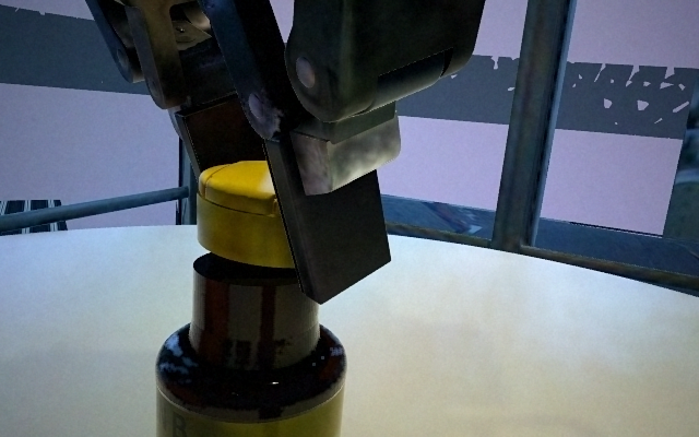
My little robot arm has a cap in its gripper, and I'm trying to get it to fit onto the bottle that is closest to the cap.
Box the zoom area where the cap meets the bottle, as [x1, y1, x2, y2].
[160, 100, 460, 400]
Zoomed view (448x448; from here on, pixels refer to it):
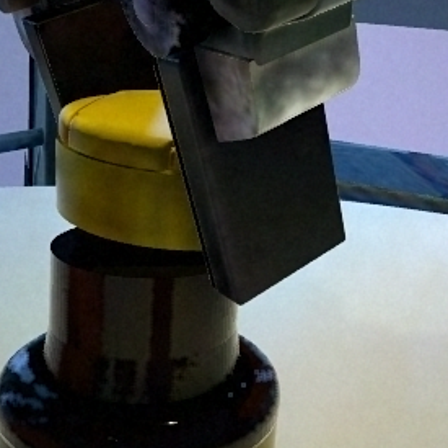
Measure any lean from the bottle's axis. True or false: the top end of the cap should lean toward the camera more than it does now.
False
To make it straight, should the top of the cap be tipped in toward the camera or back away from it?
It should be tipped 3.0 degrees back away from the camera.
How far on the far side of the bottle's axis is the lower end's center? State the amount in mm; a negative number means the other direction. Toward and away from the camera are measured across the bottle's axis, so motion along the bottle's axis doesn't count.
-1.1
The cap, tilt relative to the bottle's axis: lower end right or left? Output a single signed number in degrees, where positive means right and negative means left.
-1.7
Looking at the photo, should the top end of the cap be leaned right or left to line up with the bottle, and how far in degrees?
Left, 1.7°
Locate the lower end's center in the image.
[177, 207]
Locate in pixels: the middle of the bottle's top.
[148, 245]
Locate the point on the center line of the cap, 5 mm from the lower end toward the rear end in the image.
[180, 179]
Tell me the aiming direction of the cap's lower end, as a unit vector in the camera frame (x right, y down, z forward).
[-0.12, 0.96, 0.26]
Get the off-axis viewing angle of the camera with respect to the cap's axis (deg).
72.1°
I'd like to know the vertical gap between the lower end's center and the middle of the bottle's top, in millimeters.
7.2 mm
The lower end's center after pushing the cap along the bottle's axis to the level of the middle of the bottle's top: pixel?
[175, 248]
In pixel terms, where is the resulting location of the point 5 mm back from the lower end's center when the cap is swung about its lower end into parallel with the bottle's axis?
[179, 178]
